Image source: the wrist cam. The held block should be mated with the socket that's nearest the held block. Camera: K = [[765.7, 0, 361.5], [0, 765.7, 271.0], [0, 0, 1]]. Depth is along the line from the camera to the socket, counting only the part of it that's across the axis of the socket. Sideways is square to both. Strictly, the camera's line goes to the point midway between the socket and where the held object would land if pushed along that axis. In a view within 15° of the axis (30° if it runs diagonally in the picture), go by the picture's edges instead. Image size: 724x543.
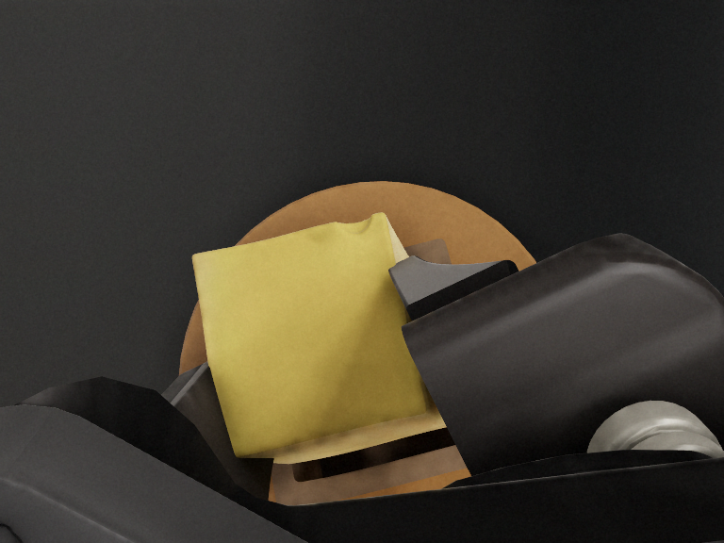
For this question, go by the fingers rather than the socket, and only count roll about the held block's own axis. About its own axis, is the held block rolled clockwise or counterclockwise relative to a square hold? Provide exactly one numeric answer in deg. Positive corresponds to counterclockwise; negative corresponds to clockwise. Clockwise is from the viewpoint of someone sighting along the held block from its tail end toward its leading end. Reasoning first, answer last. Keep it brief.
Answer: Across its leading end, its midline runs from [335, 281] to [370, 447]
Square in the fingers, that would run from [320, 286] to [385, 442]
So it's rolled about 11° clockwise
Answer: -11

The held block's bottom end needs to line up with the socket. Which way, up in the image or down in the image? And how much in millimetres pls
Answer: 0.3 mm down

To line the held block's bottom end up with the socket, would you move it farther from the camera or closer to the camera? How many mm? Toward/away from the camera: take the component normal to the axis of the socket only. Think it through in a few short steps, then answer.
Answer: Leading end at [352, 361], socket at [363, 370]
Gap along the axis ≈ 0.6 mm
Pushed straight in, it lands at [352, 362]
Its miss has a component of 13.3 px farther from the camera
Scale that way ≈ 4.81 px/mm
Offset = 13.3 / 4.81 = 2.8 mm
Answer: 2.8 mm closer
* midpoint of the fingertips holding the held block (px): [320, 366]
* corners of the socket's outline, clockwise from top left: [262, 306], [428, 259], [476, 442], [295, 485]
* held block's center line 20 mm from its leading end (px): [325, 346]
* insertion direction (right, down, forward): [0.23, 0.25, 0.94]
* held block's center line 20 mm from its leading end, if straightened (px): [325, 345]
